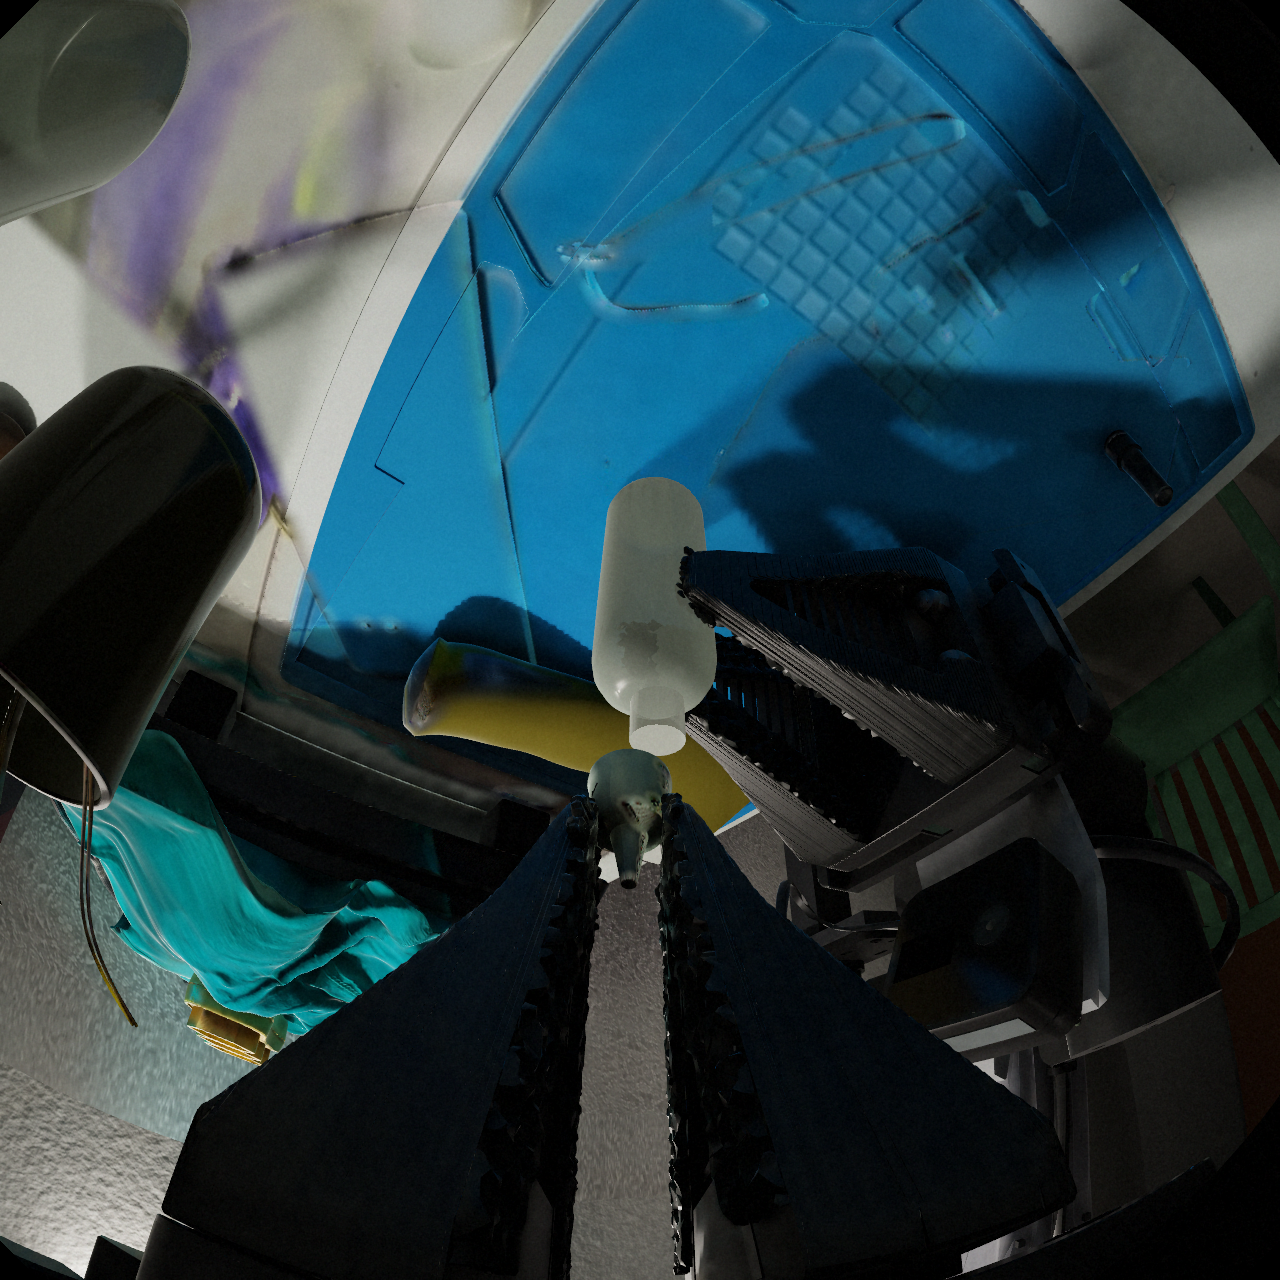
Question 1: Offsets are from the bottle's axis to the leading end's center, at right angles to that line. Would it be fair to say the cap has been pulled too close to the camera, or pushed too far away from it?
pulled
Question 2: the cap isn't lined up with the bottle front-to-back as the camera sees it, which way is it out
forward, toward the camera
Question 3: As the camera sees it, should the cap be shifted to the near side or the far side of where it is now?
the far side
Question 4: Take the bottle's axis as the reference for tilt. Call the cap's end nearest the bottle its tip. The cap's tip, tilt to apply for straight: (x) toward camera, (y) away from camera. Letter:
x
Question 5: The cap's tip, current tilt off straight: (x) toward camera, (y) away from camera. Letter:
y
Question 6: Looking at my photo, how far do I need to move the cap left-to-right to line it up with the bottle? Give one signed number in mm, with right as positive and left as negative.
+5.0 mm
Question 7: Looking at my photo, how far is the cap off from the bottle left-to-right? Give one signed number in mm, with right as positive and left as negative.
-5.0 mm
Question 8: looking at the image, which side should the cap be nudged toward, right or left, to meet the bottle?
right
